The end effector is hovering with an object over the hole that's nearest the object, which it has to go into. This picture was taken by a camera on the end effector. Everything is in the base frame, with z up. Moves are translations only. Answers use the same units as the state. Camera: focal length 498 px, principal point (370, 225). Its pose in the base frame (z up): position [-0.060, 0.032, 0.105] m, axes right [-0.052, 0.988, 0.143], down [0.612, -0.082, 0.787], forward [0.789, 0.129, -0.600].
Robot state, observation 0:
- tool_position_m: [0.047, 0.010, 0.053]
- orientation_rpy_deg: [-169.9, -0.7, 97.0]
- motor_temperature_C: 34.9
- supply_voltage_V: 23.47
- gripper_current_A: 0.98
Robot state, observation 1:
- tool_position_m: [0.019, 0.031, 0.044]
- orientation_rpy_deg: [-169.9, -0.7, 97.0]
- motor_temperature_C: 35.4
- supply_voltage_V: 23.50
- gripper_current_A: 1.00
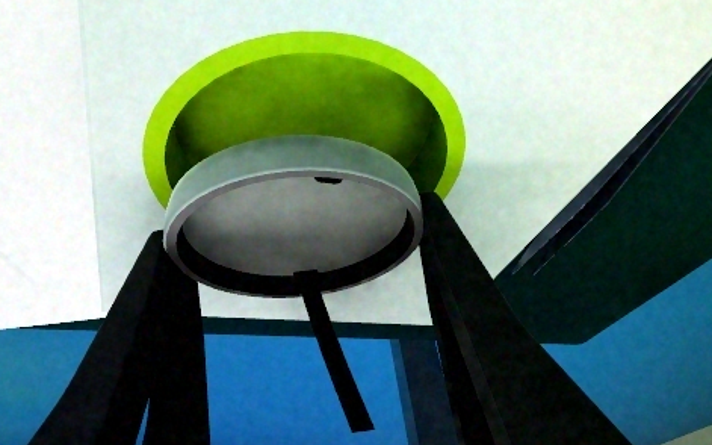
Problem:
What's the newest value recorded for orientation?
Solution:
[-169.9, -0.7, 97.0]
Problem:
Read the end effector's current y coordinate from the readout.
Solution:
0.031 m
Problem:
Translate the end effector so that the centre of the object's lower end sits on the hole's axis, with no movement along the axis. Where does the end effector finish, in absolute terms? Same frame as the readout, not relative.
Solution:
[0.014, 0.034, 0.044]
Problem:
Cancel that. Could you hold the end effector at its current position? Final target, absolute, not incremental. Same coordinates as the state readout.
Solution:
[0.019, 0.031, 0.044]
